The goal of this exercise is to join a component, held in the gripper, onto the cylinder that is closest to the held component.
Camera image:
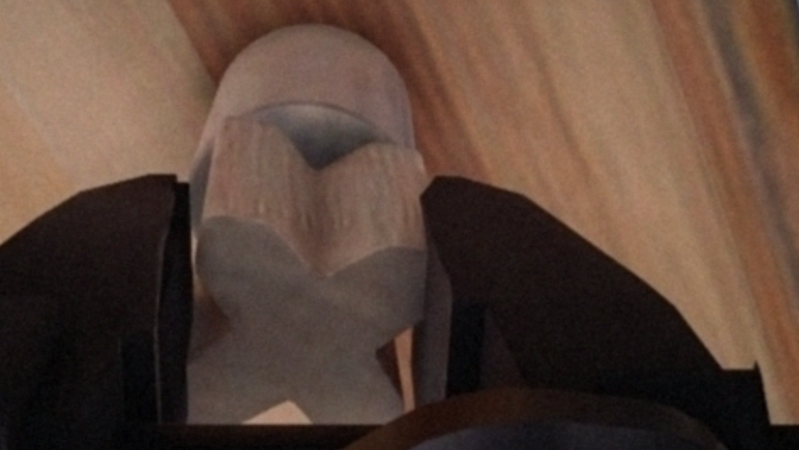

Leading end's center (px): (302, 225)
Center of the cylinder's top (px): (302, 210)
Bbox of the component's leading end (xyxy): [188, 111, 425, 327]
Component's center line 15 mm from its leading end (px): (303, 292)
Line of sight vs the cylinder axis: 28°
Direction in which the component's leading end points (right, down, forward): [-0.02, -0.47, 0.88]
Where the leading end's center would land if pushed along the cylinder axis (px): (304, 212)

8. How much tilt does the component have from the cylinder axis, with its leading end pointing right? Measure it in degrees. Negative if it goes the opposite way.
-3

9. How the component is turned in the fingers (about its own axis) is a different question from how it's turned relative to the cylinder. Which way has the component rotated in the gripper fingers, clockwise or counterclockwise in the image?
Clockwise

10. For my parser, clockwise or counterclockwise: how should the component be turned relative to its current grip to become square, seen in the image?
counterclockwise

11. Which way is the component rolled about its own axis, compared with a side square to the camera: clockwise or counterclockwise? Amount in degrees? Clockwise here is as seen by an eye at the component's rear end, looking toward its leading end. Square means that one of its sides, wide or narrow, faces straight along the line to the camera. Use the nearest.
Clockwise, 12°

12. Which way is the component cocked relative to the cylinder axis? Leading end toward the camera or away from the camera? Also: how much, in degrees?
Away, 1°
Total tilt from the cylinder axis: 3°
